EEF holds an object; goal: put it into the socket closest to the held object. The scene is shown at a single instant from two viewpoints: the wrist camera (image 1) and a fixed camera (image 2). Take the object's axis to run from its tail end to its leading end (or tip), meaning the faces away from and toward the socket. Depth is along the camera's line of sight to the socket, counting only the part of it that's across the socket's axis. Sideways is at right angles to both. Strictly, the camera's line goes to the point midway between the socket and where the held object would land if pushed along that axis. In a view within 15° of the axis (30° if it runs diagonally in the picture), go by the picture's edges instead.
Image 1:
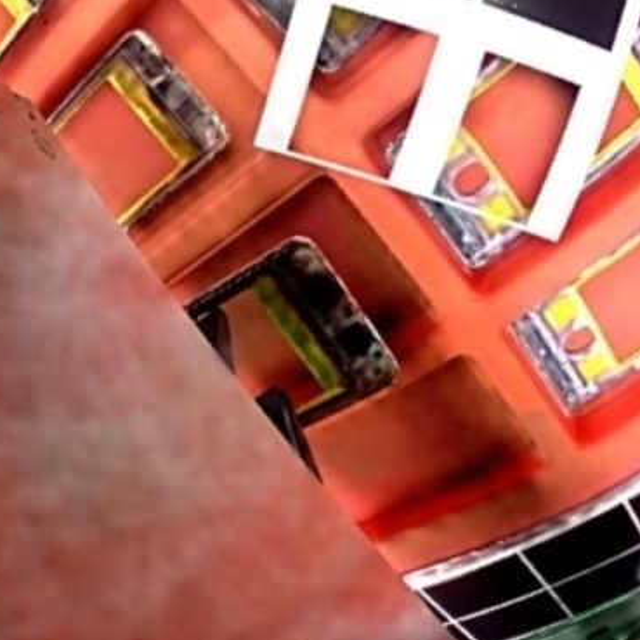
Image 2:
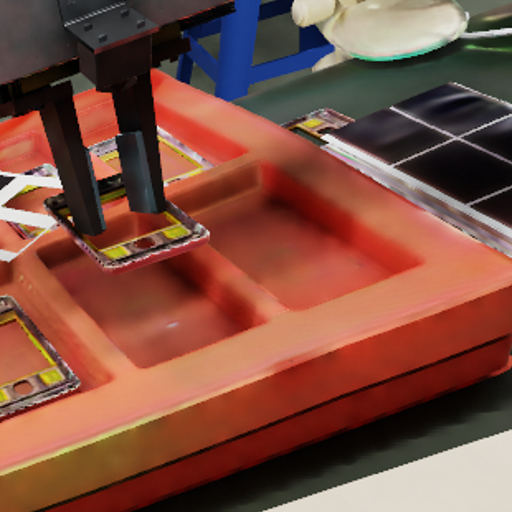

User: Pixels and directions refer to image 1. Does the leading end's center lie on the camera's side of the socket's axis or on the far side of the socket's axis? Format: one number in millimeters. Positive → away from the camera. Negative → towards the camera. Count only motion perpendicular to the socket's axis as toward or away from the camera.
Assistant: -9.2

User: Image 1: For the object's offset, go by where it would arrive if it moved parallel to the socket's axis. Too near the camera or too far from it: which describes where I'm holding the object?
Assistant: Too near the camera.

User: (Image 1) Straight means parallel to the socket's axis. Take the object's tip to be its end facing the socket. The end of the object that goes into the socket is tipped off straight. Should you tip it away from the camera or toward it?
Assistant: toward

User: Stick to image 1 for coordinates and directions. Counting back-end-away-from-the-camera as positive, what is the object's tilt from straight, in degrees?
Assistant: -5 degrees

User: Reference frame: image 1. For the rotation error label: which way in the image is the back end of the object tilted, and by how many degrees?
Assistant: Right, 2°

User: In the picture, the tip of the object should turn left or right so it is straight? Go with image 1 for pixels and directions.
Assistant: right

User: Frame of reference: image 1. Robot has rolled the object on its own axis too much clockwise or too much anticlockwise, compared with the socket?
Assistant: clockwise

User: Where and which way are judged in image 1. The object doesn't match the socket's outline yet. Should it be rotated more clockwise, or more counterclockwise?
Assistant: It should be rotated more counterclockwise.
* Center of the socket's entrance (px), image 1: (235, 348)
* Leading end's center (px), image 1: (214, 380)
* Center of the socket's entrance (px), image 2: (138, 281)
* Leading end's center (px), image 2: (119, 224)
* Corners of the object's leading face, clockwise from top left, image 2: (41, 208), (129, 177), (214, 243), (108, 279)
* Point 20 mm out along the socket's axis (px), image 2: (137, 247)
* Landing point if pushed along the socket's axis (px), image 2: (122, 277)
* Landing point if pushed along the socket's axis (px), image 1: (242, 327)

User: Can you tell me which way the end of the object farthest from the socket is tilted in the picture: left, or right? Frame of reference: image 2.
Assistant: Left
